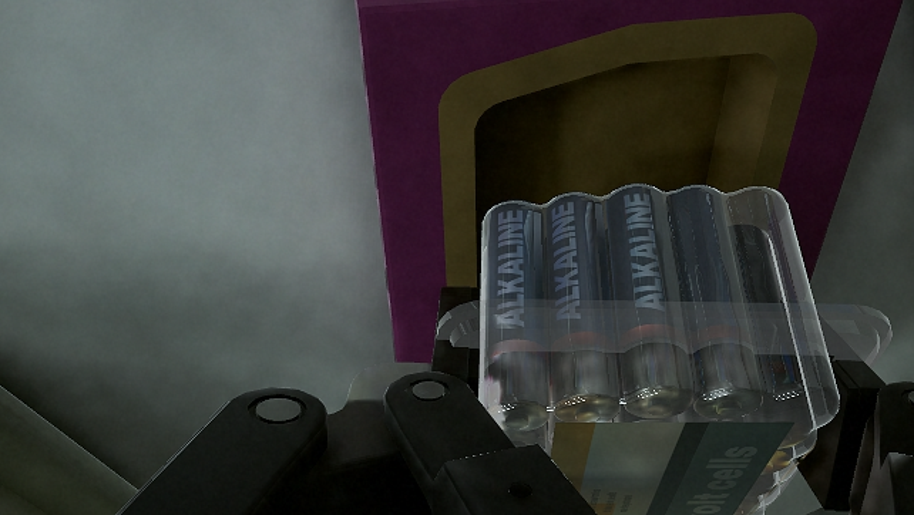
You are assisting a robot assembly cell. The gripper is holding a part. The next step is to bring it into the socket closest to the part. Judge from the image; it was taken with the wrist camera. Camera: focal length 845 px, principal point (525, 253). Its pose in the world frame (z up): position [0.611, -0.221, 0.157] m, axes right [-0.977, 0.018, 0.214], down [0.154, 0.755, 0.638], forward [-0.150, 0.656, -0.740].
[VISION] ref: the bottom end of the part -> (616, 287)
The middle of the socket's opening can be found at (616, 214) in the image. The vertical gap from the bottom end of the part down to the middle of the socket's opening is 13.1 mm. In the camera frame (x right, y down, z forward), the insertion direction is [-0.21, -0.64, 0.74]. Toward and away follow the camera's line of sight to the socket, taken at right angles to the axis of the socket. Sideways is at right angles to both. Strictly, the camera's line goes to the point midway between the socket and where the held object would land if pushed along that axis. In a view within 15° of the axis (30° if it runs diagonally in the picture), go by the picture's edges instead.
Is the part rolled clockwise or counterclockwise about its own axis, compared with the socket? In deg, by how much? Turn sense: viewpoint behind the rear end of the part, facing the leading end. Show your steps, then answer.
Across its leading end, its midline runs from (483, 285) to (747, 289)
Matched to the socket, that would run from (483, 284) to (747, 290)
So it's rolled about 0°
Answer: 0°
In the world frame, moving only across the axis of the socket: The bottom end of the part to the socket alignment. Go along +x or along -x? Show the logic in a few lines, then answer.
Move right ≈ 6.3 mm, along [-0.93, -0.36, 0.00]
Move farther from the camera ≈ -6.5 mm, along [-0.36, 0.93, 0.00]
x: 6.3 × -0.93 + -6.5 × -0.36 = -3.5 mm
Answer: -x
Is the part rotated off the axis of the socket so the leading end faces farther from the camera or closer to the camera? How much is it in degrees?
Closer, 6°
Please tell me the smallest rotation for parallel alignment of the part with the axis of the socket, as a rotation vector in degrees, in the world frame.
[11, -12, 0]
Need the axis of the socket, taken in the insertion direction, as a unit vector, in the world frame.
[0.00, 0.00, -1.00]
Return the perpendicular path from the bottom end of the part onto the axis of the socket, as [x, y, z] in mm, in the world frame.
[-3.5, -8.3, 0.0]
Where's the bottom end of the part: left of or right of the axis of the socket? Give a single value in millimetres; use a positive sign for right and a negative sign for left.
-6.3
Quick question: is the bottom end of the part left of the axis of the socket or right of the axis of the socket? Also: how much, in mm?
Left, 6.3 mm
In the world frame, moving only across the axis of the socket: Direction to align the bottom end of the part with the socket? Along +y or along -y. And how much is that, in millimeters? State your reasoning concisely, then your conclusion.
Move right ≈ 6.3 mm, along [-0.93, -0.36, 0.00]
Move farther from the camera ≈ -6.5 mm, along [-0.36, 0.93, 0.00]
y: 6.3 × -0.36 + -6.5 × 0.93 = -8.3 mm
Answer: -y, 8.3 mm
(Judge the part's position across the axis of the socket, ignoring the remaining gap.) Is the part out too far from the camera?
Yes
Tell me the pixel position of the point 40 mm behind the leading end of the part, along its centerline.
(633, 473)
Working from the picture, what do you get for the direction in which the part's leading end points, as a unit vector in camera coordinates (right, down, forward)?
[-0.01, -0.79, 0.61]
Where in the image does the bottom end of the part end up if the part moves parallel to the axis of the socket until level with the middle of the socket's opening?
(598, 247)
